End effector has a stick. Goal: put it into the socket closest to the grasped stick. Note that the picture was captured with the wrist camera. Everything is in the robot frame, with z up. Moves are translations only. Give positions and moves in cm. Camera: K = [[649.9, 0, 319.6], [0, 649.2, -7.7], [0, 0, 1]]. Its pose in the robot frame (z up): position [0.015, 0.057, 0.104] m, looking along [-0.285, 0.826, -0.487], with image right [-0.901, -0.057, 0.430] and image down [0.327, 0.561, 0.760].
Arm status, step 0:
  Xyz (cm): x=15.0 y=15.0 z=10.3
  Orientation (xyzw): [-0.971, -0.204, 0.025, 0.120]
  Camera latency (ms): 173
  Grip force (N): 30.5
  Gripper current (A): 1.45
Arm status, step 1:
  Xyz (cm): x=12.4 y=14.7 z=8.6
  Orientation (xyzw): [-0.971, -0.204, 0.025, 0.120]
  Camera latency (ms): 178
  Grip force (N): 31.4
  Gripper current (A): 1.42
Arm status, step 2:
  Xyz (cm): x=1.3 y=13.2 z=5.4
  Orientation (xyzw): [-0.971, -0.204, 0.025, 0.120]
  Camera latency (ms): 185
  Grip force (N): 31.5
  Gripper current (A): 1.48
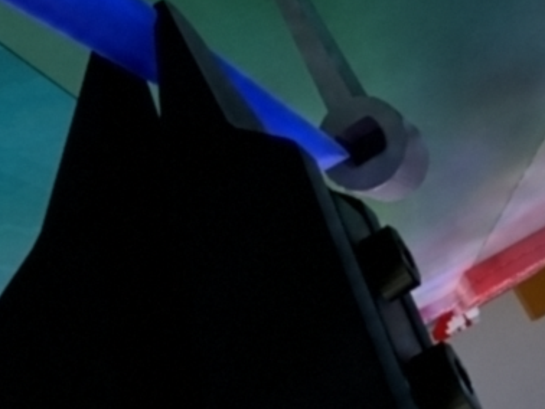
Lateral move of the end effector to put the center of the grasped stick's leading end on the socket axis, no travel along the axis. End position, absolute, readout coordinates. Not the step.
x=0.7 y=12.9 z=5.2

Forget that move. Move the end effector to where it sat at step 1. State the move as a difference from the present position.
x=11.1 y=1.5 z=3.2

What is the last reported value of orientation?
[-0.971, -0.204, 0.025, 0.120]
